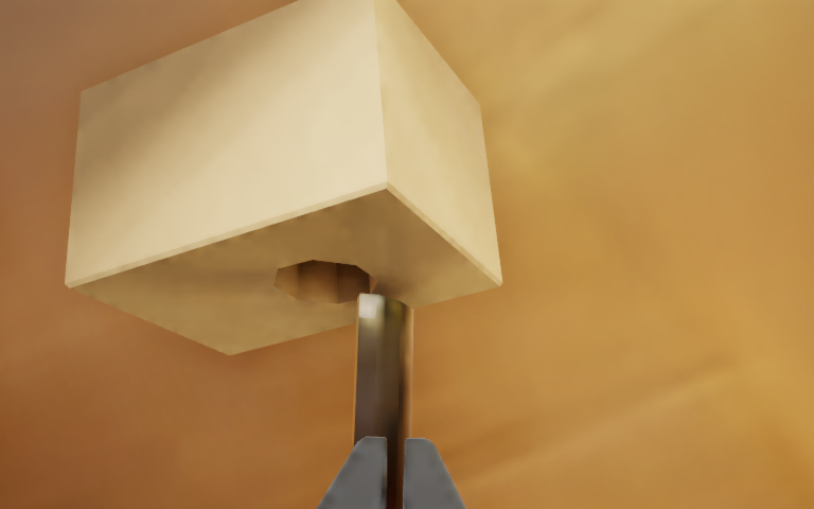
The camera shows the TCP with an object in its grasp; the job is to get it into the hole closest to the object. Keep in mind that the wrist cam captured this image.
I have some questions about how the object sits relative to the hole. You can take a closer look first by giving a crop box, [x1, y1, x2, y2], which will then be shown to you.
[210, 150, 560, 500]
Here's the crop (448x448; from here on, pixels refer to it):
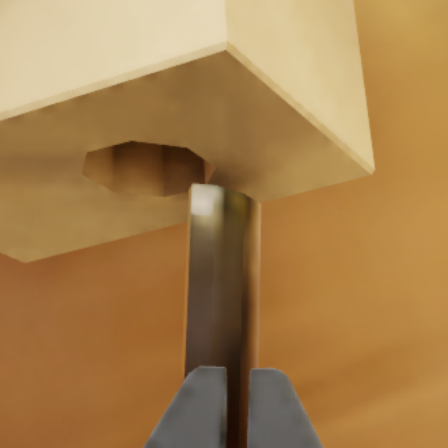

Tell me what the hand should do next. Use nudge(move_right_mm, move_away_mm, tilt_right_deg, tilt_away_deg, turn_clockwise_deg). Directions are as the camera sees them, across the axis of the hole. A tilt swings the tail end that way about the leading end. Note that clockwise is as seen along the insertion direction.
nudge(-7.7, -2.1, 5, -7, 0)
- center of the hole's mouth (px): [148, 170]
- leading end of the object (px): [225, 191]
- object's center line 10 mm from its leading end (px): [222, 287]
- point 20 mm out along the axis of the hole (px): [156, 363]
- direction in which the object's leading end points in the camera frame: [0.02, -0.95, 0.32]
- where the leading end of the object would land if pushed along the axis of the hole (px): [224, 174]
